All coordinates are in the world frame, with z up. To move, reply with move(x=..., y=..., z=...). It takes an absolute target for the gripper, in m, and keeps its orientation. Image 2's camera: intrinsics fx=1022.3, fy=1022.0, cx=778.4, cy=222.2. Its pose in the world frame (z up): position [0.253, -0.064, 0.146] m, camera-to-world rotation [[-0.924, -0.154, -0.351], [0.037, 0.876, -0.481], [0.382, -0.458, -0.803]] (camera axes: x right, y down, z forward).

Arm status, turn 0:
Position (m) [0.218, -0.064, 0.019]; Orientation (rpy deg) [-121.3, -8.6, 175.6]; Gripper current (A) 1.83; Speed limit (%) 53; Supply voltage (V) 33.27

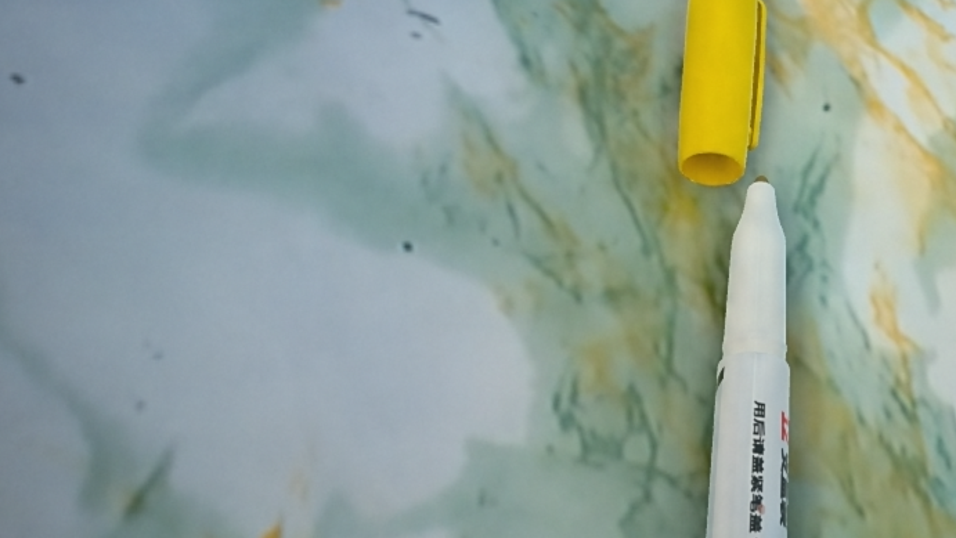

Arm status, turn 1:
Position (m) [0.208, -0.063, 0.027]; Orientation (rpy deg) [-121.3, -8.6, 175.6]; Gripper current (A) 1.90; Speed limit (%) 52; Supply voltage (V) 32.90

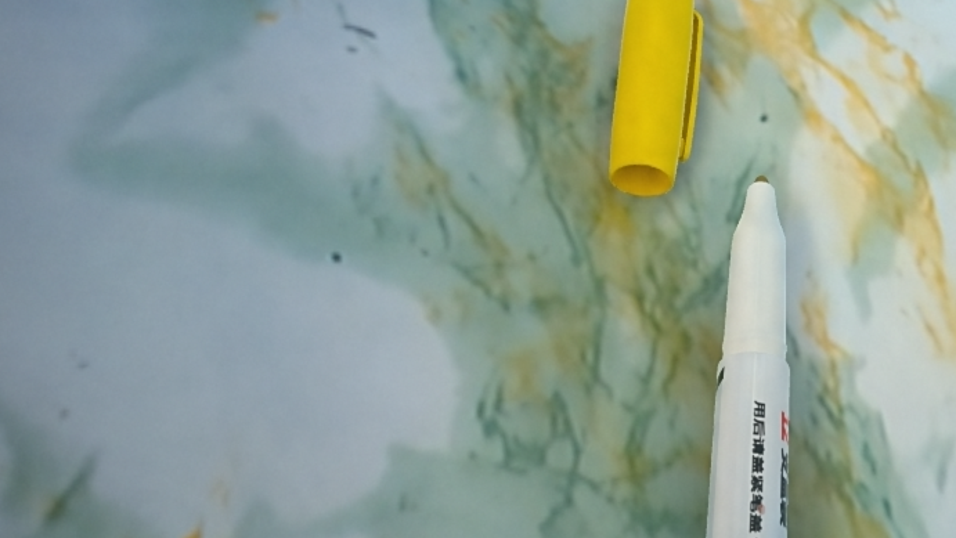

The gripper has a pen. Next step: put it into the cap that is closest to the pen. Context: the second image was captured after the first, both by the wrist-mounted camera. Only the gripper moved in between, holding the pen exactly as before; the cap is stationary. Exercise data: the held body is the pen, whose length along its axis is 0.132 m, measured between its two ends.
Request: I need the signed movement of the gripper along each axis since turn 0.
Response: [-0.010, 0.001, 0.008]
